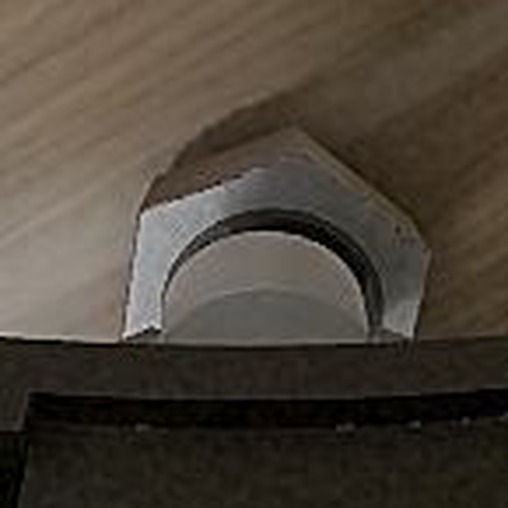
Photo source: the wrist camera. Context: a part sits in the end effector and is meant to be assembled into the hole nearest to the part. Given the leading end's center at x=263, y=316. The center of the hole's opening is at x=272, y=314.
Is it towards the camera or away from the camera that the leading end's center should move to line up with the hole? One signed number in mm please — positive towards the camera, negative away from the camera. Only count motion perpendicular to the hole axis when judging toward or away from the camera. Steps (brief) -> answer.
Leading end at x=263, y=316, hole at x=272, y=314
Gap along the axis ≈ 15.7 mm
Pushed straight in, it lands at x=262, y=288
Its miss has a component of 26.3 px towards the camera
Scale that way ≈ 4.51 px/mm
Offset = 26.3 / 4.51 = 5.8 mm
So: -5.8
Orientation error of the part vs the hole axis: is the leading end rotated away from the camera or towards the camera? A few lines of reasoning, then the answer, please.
If it were straight, the part would be seen about 22° from end-on
It's seen about 35° from end-on
Its back end leans 35 - 22 = 13° away from the camera, so its leading end points towards the camera
So: towards
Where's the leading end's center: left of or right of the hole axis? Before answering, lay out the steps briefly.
Leading end at x=263, y=316, hole at x=272, y=314
Gap along the axis ≈ 15.7 mm
Pushed straight in, it lands at x=262, y=288
Its miss has a component of 9.0 px left
Scale that way ≈ 4.94 px/mm
Offset = 9.0 / 4.94 = 1.8 mm
So: left
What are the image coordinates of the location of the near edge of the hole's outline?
x=268, y=217
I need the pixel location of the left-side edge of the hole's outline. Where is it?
x=170, y=317
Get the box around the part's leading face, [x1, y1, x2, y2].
[162, 231, 363, 392]
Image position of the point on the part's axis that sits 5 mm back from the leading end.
x=263, y=332
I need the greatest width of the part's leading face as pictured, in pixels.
201 px
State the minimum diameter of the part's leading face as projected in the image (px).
160 px
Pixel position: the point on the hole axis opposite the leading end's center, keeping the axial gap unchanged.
x=274, y=344
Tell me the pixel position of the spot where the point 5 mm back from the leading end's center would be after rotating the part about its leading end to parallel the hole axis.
x=263, y=326
